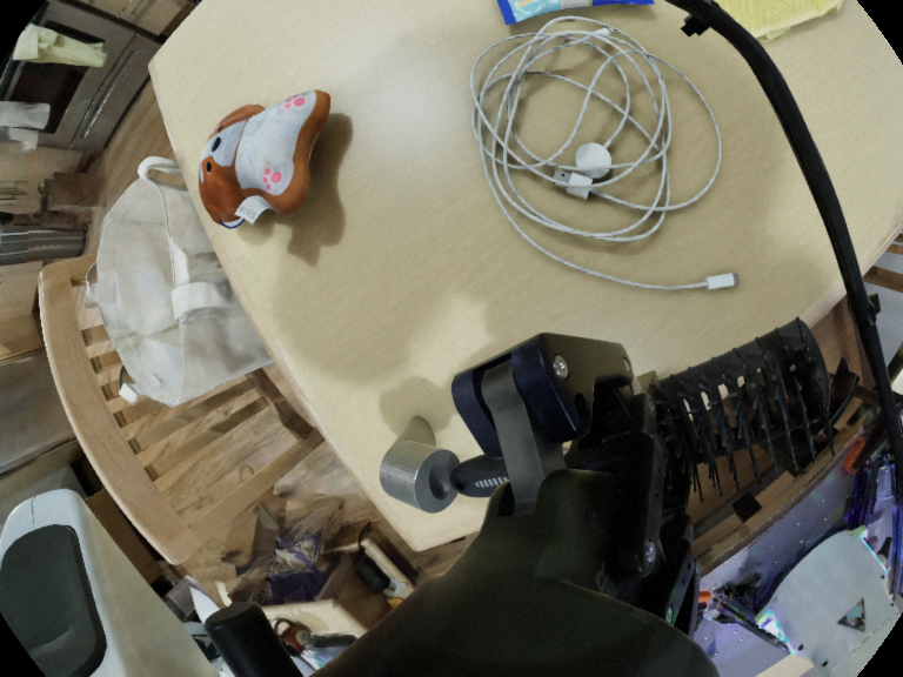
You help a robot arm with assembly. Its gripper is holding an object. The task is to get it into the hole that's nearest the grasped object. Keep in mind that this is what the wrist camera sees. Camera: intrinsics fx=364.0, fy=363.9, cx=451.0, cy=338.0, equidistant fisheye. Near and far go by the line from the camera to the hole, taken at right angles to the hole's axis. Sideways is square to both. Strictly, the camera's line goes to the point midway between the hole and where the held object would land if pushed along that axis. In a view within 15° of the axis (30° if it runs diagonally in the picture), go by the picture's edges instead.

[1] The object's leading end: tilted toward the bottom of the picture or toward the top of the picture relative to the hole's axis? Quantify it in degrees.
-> down, 19°
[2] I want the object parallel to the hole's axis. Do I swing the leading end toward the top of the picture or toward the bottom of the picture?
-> up
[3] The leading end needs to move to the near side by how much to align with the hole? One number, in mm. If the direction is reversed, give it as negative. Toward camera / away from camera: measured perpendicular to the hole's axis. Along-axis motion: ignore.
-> 9.3
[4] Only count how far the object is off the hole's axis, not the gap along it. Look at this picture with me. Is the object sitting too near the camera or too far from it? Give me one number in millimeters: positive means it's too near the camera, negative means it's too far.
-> -9.3 mm
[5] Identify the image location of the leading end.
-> [451, 483]
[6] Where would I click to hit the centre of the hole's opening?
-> [439, 481]
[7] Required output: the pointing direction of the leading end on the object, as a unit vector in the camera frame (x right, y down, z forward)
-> [-0.69, 0.39, 0.60]
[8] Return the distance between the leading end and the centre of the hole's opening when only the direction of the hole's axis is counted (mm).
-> 2.1 mm
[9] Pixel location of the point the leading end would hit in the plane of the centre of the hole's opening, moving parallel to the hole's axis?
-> [449, 482]
